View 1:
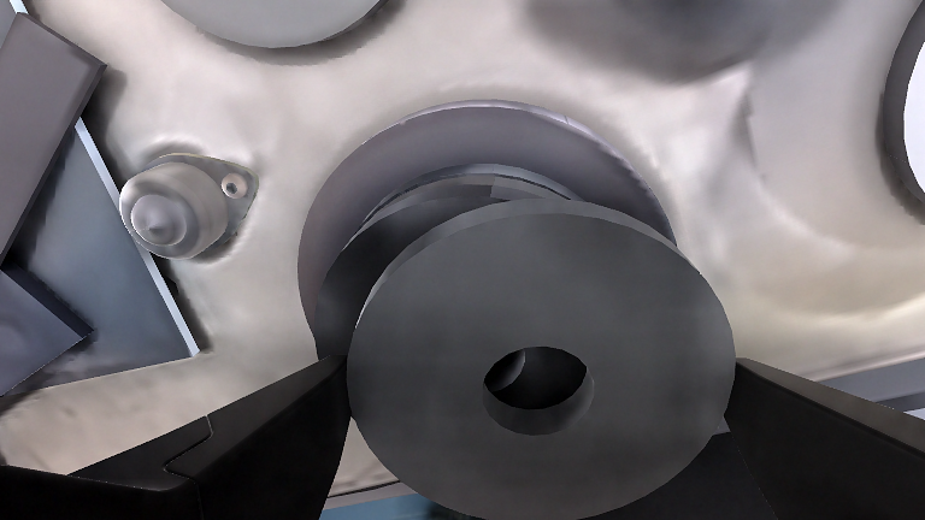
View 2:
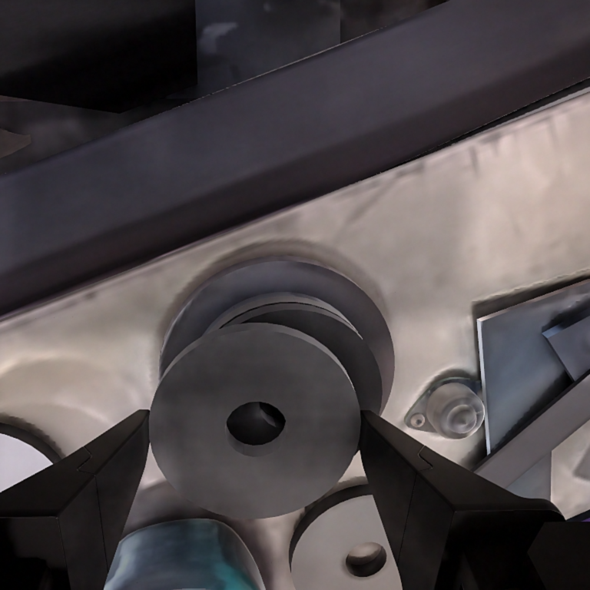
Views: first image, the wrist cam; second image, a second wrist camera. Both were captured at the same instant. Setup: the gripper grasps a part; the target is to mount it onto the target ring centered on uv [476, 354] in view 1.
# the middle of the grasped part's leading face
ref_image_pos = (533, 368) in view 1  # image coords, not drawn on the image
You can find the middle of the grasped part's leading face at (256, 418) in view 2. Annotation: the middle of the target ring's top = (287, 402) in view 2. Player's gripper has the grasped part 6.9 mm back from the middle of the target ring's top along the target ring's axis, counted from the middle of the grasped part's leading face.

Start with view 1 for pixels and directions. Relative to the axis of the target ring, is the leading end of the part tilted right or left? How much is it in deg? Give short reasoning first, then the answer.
Leading end at (533, 368)
10 mm back along its center line: (539, 401)
If it were straight, that would be at (534, 401)
The difference has a component of 4.7 px right
At about 5.33 px/mm, that's 4.7 / 5.33 = 0.9 mm
Its back end leans asin(0.9 / 10) = 5° that way, so its leading end points left
Final answer: left, 5 degrees

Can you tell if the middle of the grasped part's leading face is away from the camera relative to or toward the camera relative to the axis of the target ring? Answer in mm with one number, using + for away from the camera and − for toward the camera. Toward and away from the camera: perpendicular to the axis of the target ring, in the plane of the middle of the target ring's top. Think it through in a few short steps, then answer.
View 1: leading end at (533, 368), target ring at (476, 354)
View 2: leading end at (256, 418), target ring at (287, 402)
Let g be the gap along the axis, d the offset away from view 1's camera, and s the offset to the right in view 1
s ≈ 12.5 mm
In view 1 it looks 1.0 mm out along the axis: 0.59 g + 0.8 d - 0.07 s = 1.0
In view 2 it looks 1.8 mm out along the axis: 0.49 g - 0.82 d - 0.3 s = 1.8
Solving: g = 6.8 mm, d = -2.7 mm
Final answer: -2.7

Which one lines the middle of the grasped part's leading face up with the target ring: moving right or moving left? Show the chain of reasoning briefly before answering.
Leading end at (533, 368), target ring at (476, 354)
Gap along the axis ≈ 6.9 mm
Pushed straight on, it lands at (533, 349)
Its miss has a component of 56.9 px right
Scale that way ≈ 4.56 px/mm
Offset = 56.9 / 4.56 = 12.5 mm
Final answer: left
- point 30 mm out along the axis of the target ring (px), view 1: (460, 458)
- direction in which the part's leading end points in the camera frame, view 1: [0.02, -0.43, 0.90]
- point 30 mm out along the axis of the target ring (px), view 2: (301, 446)
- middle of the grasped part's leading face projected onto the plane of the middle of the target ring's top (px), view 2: (254, 409)

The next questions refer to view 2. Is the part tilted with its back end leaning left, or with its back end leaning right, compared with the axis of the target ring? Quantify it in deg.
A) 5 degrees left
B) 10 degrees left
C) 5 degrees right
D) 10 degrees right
A
